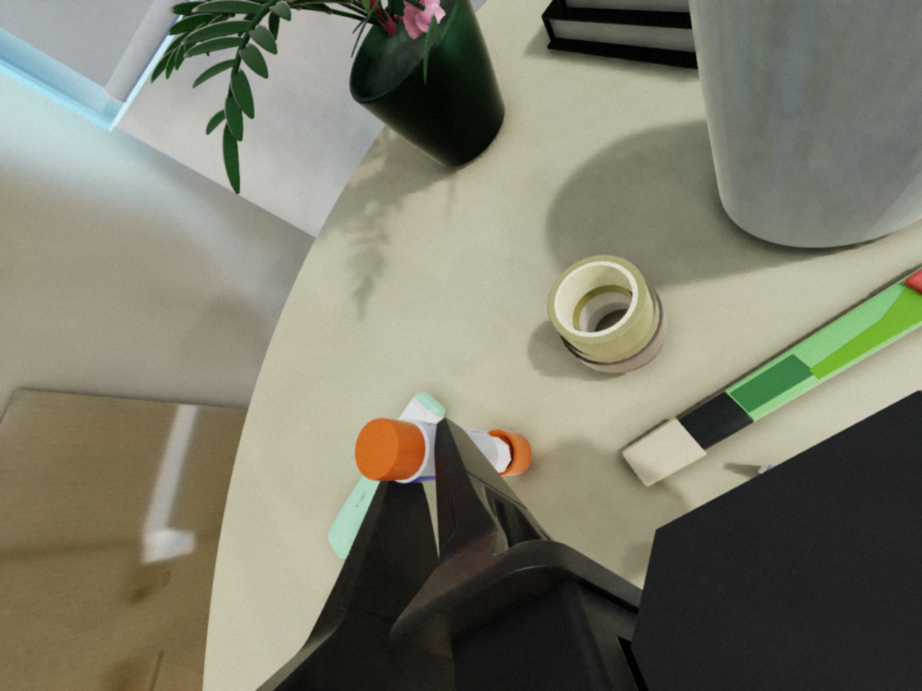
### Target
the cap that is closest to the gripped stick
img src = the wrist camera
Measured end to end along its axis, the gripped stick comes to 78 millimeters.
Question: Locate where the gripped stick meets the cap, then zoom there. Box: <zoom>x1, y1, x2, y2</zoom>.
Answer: <zoom>470, 400, 570, 500</zoom>
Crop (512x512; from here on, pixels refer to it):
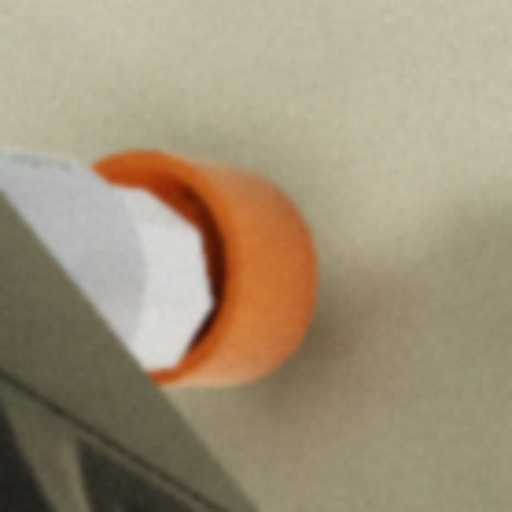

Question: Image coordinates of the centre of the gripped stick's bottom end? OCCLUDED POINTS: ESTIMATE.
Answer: (129, 283)

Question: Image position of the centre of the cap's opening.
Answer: (138, 266)

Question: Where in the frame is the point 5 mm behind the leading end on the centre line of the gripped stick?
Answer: (104, 281)

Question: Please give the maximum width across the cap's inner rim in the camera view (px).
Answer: 202 px

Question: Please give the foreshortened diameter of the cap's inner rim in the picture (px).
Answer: 171 px

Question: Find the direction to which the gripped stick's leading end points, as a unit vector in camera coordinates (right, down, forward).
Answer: [0.54, 0.27, 0.80]

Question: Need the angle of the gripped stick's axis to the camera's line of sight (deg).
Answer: 27°

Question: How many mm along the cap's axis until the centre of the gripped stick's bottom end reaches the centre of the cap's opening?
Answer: 2.5 mm

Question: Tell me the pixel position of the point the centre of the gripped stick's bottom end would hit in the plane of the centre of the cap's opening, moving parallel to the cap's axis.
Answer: (142, 283)

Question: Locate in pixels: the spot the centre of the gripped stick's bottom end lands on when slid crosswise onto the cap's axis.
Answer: (125, 265)

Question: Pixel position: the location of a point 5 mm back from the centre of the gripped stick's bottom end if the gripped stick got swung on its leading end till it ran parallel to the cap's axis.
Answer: (103, 281)

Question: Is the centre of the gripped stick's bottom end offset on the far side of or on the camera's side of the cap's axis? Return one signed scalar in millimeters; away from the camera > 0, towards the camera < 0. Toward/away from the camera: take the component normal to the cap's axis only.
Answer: -0.5

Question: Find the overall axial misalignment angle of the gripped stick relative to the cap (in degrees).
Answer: 1°
